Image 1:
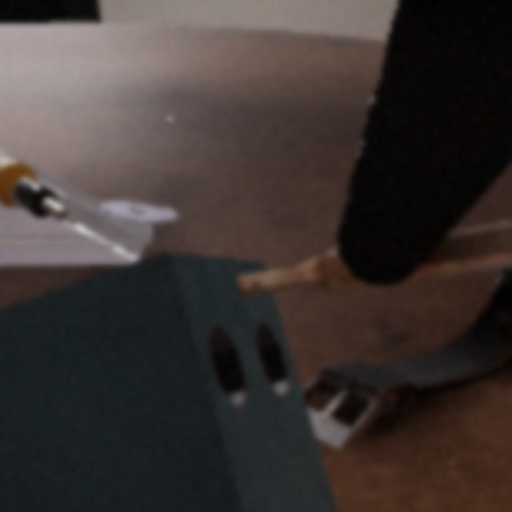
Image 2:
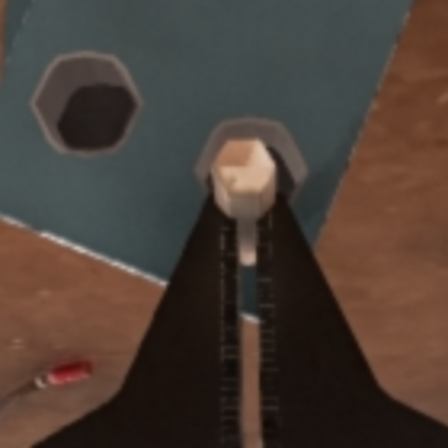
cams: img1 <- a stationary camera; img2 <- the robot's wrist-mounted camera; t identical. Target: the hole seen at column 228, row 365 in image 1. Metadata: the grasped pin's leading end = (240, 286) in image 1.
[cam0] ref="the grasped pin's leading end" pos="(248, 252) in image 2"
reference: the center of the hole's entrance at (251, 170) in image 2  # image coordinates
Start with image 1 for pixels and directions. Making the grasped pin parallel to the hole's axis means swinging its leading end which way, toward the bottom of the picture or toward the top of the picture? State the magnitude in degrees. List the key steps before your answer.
Leading end at (240, 286)
20 mm back along its center line: (432, 256)
If it were straight, that would be at (423, 226)
The difference has a component of 30.9 px toward the bottom of the picture
At about 10.04 px/mm, that's 30.9 / 10.04 = 3.1 mm
Its rear end leans asin(3.1 / 20) = 9° that way, so its leading end points toward the top of the picture
Final answer: 9° down
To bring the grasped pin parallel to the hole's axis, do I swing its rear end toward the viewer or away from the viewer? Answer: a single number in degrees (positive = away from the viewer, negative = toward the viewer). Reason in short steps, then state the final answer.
If it were straight, the grasped pin would be seen about 73° from end-on
It's seen about 76° from end-on
Its rear end leans 76 - 73 = 3° away from the viewer, so its leading end points toward the viewer
Final answer: -3
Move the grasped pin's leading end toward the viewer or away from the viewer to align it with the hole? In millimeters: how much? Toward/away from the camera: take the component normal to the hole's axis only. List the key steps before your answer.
Leading end at (240, 286), hole at (228, 365)
Gap along the axis ≈ 4.6 mm
Pushed straight in, it lands at (200, 300)
Its miss has a component of 6.5 px toward the viewer
Scale that way ≈ 3.08 px/mm
Offset = 6.5 / 3.08 = 2.1 mm
Final answer: 2.1 mm away
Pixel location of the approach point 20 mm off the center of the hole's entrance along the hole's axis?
(406, 309)
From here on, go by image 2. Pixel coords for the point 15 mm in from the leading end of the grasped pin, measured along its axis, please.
(246, 212)
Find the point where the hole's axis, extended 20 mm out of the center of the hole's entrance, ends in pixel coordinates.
(252, 146)
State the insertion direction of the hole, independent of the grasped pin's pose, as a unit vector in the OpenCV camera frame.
[-0.03, 0.06, 1.00]
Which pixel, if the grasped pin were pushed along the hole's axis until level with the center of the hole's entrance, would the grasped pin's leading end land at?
(248, 254)
